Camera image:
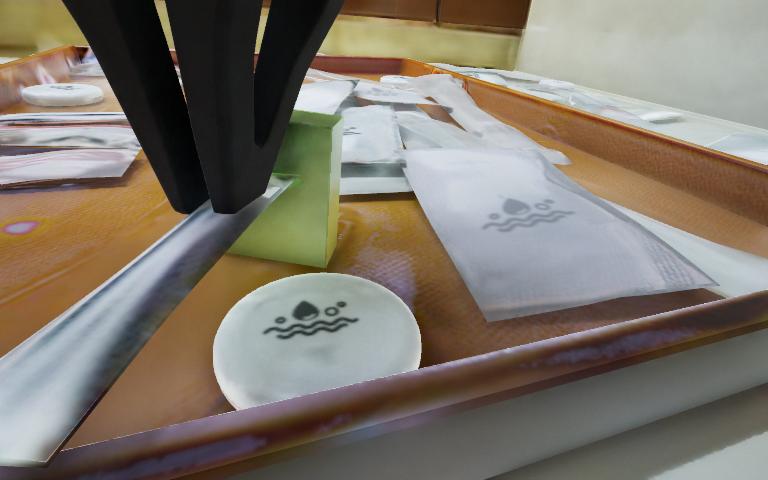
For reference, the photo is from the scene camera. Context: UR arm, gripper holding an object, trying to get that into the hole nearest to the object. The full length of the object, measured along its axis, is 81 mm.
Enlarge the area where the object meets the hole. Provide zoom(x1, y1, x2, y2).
zoom(40, 40, 290, 290)
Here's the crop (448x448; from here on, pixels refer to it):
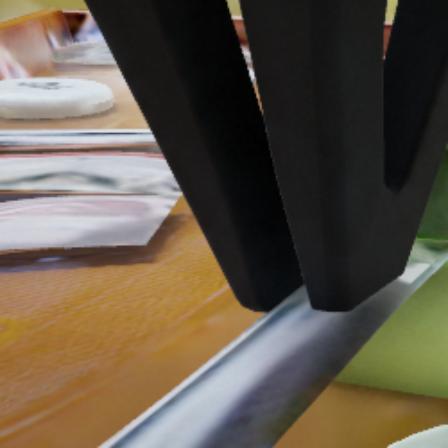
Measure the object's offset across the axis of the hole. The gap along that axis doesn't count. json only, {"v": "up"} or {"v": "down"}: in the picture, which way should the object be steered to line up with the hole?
{"v": "down"}
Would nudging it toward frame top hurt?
Yes
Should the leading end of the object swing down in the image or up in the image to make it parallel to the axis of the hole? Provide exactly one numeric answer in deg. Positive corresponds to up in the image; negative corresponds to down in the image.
0
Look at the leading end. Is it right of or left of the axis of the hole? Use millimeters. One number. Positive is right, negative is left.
-0.3
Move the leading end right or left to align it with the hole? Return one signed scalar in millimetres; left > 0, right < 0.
-0.3
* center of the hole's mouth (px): [415, 250]
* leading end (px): [410, 236]
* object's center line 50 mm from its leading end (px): [204, 428]
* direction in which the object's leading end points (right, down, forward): [0.12, -0.48, 0.87]
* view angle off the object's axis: 29°
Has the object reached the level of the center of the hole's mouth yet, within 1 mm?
yes
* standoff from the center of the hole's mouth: 0.2 mm
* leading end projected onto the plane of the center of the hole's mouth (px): [411, 236]
